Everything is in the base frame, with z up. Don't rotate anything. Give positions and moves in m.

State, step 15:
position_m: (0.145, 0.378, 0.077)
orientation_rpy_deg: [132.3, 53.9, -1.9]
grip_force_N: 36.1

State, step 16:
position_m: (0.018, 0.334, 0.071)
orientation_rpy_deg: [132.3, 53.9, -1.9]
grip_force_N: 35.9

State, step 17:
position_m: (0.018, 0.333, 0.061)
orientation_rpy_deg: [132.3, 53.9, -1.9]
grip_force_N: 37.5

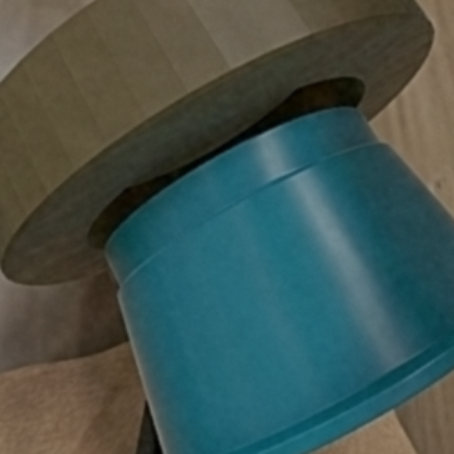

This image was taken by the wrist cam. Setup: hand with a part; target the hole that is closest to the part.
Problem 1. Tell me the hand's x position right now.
0.018
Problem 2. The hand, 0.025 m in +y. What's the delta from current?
(0.000, 0.025, 0.000)
